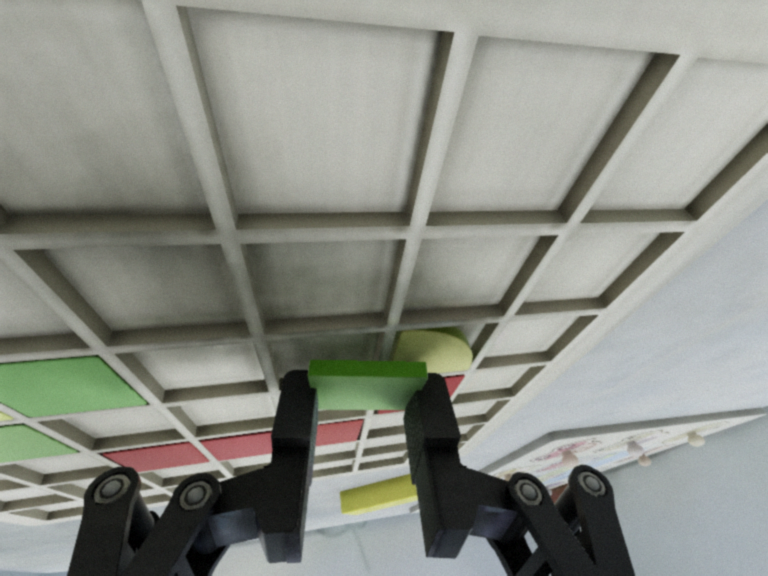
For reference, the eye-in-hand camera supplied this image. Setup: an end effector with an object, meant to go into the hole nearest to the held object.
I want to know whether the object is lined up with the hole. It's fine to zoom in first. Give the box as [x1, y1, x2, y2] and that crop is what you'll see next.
[170, 200, 510, 540]
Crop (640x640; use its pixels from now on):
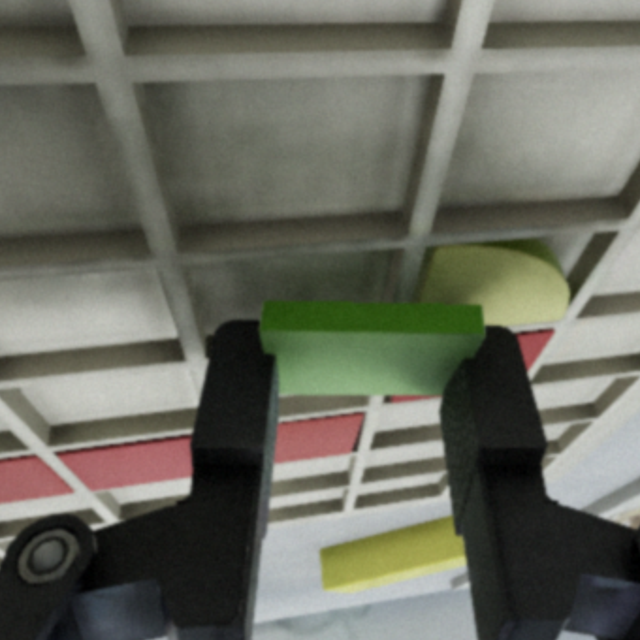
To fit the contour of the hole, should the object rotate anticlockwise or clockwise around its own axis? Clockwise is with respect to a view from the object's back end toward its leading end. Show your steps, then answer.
Across its leading end, its midline runs from [269, 338] to [465, 341]
Matched to the hole, that would run from [269, 337] to [464, 343]
So it's rolled about 2° anticlockwise
Answer: clockwise
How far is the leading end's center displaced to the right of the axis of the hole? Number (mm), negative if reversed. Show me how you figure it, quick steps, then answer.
Leading end at [368, 340], hole at [296, 308]
Gap along the axis ≈ 6.1 mm
Pushed straight in, it lands at [362, 299]
Its miss has a component of 66.5 px to the right
Scale that way ≈ 7.42 px/mm
Offset = 66.5 / 7.42 = 9.0 mm
Answer: 9.0
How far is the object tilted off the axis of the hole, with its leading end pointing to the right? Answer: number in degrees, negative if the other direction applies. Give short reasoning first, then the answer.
Leading end at [368, 340]
10 mm back along its center line: [367, 419]
If it were straight, that would be at [379, 417]
The difference has a component of 12.1 px to the left
At about 8.19 px/mm, that's 12.1 / 8.19 = 1.5 mm
Its back end leans asin(1.5 / 10) = 9° that way, so its leading end points to the right
Answer: 9
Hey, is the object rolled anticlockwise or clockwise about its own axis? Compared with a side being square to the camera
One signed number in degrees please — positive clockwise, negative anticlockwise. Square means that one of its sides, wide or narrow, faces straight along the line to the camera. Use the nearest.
3
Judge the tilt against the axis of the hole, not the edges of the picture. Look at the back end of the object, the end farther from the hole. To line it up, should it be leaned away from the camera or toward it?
Toward it
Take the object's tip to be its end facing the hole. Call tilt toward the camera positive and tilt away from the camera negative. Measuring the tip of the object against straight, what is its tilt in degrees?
+4°
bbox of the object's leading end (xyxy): [261, 300, 484, 371]
